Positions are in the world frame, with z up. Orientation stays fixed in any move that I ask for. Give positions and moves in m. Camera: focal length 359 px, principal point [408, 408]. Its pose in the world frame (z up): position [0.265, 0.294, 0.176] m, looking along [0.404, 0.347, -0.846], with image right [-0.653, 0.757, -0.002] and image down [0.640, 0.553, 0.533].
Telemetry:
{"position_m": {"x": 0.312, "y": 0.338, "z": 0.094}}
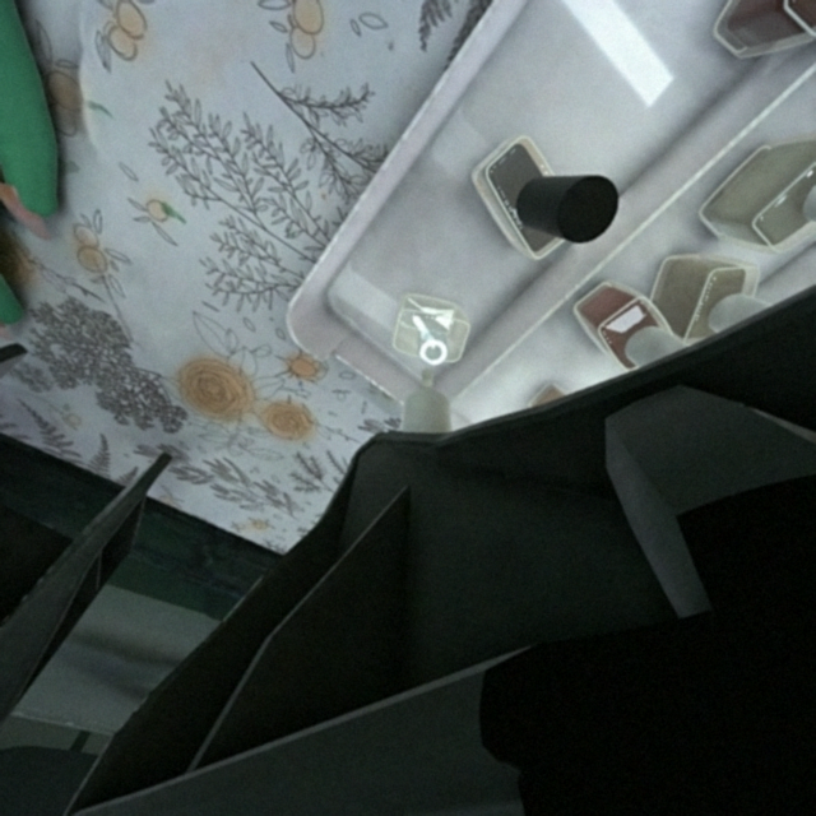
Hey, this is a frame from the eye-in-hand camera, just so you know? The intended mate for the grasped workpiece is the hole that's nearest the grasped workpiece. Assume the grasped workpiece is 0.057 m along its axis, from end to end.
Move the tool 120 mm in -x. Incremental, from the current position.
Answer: {"x": -0.120, "y": 0.000, "z": 0.000}
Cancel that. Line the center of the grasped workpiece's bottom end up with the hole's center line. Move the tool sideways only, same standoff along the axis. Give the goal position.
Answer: {"x": 0.306, "y": 0.336, "z": 0.094}
